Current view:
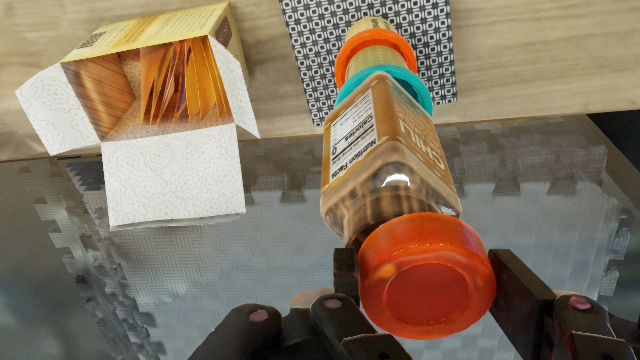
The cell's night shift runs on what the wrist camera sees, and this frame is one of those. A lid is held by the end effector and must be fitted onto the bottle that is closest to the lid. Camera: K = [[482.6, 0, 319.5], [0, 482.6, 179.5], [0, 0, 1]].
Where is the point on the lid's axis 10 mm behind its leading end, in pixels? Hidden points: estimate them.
(425, 284)
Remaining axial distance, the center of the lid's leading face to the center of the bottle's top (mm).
2 mm
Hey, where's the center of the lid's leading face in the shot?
(420, 263)
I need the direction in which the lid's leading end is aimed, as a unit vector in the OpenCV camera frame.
[0.01, -0.54, 0.84]
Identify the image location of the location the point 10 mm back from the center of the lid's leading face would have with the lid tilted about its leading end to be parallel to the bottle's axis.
(424, 285)
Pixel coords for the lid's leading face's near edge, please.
(412, 212)
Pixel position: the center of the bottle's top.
(396, 256)
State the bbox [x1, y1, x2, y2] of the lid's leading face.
[356, 211, 484, 308]
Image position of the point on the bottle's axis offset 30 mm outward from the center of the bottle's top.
(406, 326)
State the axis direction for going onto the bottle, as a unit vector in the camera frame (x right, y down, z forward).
[0.03, -0.56, 0.82]
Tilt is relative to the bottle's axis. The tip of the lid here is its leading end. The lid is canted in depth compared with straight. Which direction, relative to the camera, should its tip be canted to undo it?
Toward the camera
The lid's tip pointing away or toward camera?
away
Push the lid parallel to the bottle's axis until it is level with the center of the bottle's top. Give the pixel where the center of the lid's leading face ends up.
(419, 258)
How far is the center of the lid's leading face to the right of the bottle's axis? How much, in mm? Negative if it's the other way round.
8
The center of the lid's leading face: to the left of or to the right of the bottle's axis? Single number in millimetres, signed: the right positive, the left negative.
8
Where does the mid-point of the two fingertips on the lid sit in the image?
(418, 271)
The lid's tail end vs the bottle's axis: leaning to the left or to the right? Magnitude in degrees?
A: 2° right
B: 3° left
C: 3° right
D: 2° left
A
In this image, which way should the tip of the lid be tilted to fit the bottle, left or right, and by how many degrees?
Right, 2 degrees
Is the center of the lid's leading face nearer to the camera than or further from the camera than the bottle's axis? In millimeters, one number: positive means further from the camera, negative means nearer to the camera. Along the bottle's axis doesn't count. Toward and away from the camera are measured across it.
3
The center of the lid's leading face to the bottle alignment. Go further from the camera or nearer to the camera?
Nearer
